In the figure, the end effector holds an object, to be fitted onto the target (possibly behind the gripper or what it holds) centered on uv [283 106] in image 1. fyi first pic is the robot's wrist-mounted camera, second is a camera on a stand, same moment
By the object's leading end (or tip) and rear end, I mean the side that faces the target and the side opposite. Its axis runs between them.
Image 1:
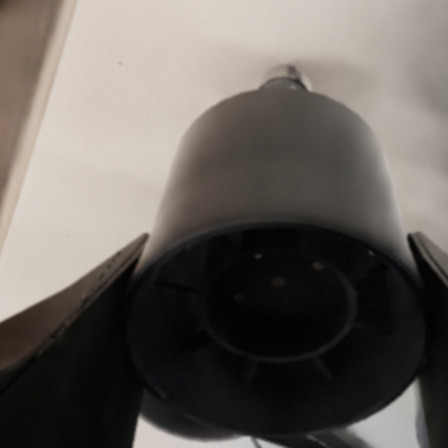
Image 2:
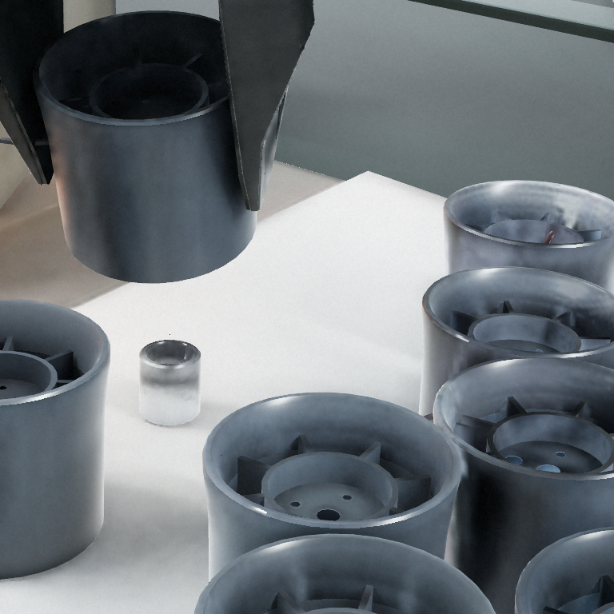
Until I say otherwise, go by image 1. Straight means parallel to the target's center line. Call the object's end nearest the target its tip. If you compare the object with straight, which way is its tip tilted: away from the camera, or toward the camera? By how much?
Toward the camera, 13.9 degrees
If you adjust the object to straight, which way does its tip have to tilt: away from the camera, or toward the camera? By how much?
Away from the camera, 13.9 degrees
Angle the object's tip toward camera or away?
away
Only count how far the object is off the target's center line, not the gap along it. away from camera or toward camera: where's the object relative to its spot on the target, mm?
away from camera, 8.0 mm
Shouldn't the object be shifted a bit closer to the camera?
Yes
